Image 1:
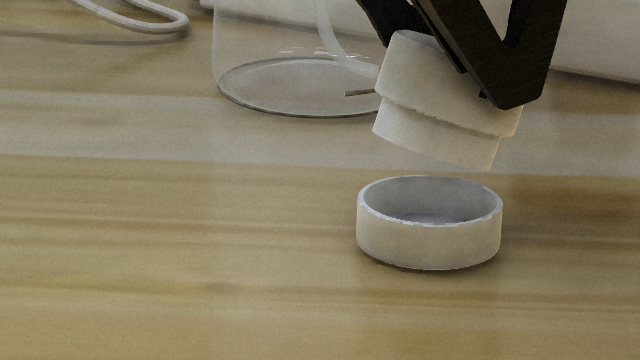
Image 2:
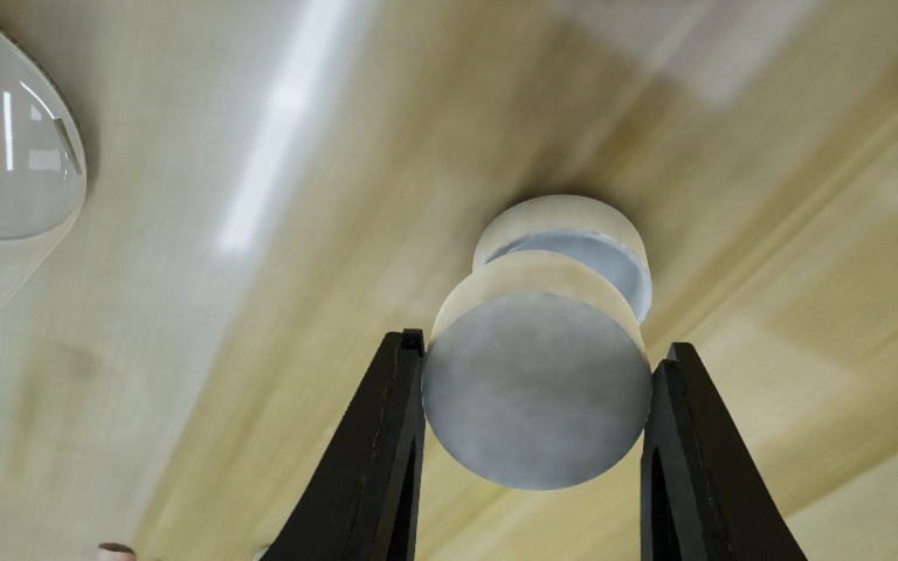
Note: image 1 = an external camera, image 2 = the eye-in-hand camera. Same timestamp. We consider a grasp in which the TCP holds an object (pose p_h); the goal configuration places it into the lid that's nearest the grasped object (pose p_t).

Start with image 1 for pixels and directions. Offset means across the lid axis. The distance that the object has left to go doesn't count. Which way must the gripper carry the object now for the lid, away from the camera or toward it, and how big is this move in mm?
Toward the camera, 6 mm.

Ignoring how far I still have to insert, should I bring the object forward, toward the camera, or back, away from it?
I should bring it forward.

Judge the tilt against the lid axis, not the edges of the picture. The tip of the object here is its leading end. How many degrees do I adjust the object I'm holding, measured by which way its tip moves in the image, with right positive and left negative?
16°

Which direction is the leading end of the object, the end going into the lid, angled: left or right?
left

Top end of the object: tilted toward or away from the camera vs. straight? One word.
away

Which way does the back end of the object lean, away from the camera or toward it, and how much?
Away from the camera, 13 degrees.

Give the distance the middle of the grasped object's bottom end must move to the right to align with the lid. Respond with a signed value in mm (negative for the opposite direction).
0
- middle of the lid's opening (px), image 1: (430, 199)
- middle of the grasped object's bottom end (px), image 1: (430, 149)
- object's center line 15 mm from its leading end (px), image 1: (451, 88)
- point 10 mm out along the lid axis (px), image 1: (432, 158)
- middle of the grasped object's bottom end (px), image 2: (534, 327)
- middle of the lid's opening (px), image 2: (560, 300)
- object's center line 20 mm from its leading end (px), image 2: (534, 384)
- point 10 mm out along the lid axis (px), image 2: (563, 338)
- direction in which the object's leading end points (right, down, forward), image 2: [0.11, -0.37, 0.92]
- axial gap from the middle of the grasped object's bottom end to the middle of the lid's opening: 10 mm
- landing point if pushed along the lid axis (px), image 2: (533, 288)
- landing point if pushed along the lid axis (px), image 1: (428, 190)

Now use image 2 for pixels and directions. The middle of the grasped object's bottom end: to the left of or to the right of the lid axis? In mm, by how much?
left, 5 mm
